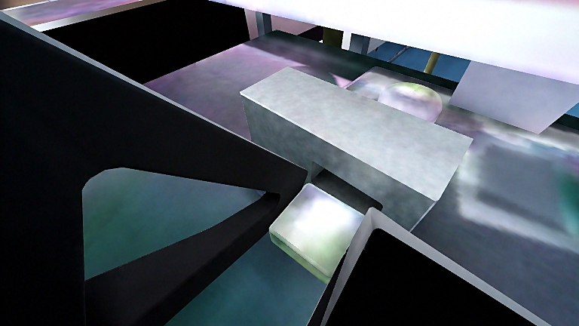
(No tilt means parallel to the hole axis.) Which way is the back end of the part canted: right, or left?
It's canted right.

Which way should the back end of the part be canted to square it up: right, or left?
It should be canted left.

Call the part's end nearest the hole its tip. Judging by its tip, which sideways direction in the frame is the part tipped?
Left

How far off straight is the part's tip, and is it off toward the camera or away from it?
2°, away from the camera

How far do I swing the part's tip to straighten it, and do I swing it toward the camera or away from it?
2°, toward the camera

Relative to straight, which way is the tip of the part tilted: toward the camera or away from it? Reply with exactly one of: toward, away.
away

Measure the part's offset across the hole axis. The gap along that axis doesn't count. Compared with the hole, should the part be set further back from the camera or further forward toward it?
Further forward

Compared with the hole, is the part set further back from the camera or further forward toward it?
Further back

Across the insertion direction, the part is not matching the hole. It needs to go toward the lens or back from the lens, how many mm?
Toward the lens, 4.1 mm.
